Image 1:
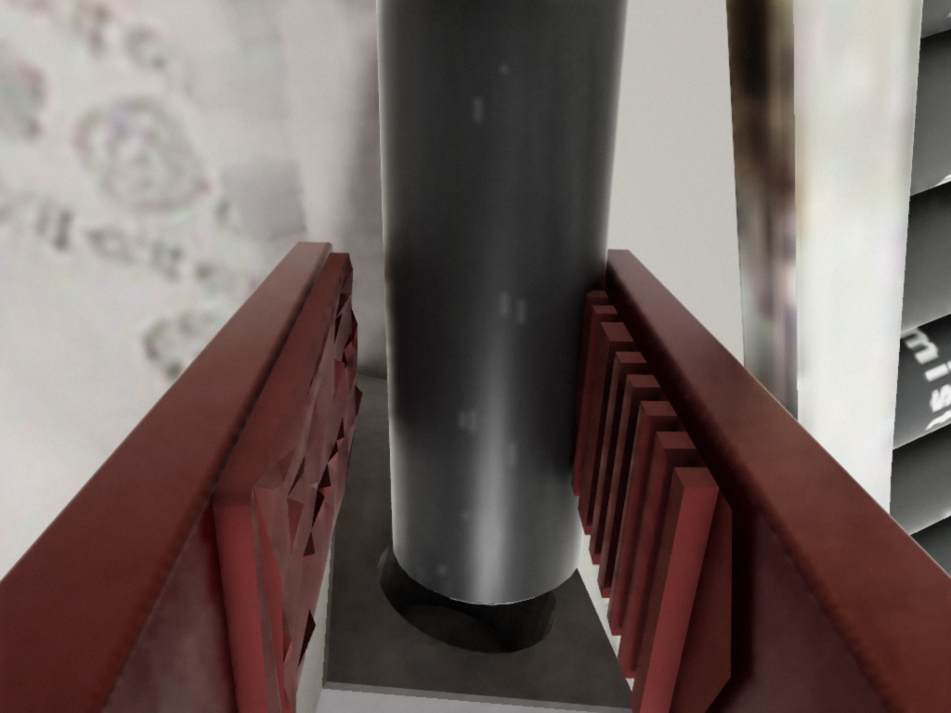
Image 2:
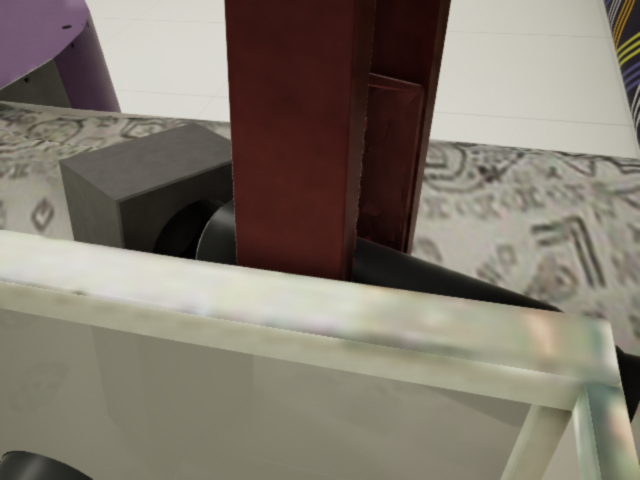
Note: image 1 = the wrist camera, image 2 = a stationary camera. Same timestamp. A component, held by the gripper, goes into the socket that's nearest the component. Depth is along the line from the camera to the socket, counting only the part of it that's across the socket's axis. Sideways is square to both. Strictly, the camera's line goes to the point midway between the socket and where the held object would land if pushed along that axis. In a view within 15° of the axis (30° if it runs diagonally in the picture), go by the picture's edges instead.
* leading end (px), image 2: (224, 244)
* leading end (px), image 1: (487, 549)
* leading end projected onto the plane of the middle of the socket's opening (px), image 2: (198, 227)
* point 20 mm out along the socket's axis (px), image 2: (251, 285)
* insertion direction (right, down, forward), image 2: [-0.73, -0.41, 0.55]
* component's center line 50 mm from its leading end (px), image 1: (500, 124)
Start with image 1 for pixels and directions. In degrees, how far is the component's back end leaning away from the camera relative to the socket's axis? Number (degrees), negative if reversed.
-4.6
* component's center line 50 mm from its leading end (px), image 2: (432, 326)
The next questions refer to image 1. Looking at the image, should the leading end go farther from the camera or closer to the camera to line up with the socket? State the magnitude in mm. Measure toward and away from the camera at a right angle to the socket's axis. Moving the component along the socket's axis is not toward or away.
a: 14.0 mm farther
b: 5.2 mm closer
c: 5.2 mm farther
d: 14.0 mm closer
c
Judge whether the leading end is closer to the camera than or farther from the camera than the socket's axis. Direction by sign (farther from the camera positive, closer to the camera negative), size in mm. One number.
-5.2
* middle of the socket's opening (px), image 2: (196, 247)
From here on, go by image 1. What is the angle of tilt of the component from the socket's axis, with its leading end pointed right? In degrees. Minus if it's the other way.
13.6
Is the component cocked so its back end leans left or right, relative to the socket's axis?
left
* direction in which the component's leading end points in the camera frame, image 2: [-0.87, -0.32, 0.37]
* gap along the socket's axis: 9.4 mm
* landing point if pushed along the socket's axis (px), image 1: (467, 610)
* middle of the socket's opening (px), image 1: (468, 583)
